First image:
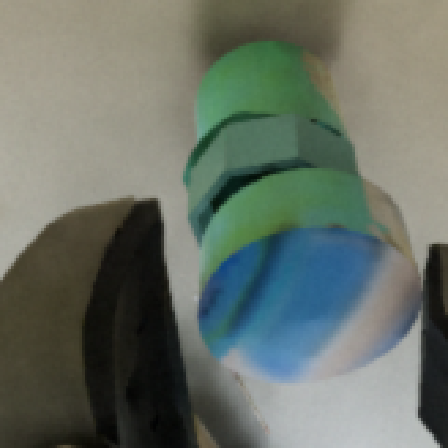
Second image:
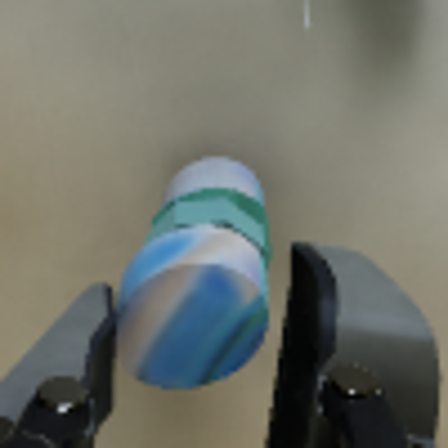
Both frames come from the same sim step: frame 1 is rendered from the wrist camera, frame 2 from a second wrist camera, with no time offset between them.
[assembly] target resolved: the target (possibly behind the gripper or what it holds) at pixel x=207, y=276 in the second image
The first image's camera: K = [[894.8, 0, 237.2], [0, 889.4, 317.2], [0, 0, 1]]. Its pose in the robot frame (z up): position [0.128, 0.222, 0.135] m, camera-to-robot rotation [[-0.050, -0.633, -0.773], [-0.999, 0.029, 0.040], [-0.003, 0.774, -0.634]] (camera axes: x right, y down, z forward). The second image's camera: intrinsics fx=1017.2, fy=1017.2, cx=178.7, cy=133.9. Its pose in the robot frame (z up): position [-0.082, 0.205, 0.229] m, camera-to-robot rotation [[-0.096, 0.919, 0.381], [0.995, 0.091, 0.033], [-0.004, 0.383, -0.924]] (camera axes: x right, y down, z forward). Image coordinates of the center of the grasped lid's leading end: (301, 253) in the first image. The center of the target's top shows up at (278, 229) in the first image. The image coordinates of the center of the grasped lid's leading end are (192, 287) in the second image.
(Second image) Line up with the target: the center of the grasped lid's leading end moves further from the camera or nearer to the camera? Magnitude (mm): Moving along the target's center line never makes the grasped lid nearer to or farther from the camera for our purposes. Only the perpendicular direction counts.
0.5 mm further
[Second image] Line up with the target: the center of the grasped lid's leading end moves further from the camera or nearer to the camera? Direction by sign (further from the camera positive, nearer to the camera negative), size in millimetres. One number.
+0.5
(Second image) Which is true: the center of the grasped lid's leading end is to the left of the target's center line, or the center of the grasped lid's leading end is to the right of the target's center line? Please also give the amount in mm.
3.3 mm left
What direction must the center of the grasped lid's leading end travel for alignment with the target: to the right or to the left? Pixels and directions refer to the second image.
right
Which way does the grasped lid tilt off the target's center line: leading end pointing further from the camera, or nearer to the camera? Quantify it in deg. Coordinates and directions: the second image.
5° nearer
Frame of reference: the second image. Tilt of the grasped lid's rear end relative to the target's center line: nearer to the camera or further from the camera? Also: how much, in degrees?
5° further
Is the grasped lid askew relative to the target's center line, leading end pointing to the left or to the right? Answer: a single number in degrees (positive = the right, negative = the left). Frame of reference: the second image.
0
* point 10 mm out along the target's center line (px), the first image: (280, 277)
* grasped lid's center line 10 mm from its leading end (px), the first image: (303, 299)
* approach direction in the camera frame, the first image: [0.00, -0.77, 0.63]
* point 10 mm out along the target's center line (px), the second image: (208, 301)
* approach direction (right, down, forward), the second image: [0.00, -0.38, 0.92]
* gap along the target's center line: 5.3 mm
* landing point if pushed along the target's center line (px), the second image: (191, 274)
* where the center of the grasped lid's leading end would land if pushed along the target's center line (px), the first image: (300, 228)
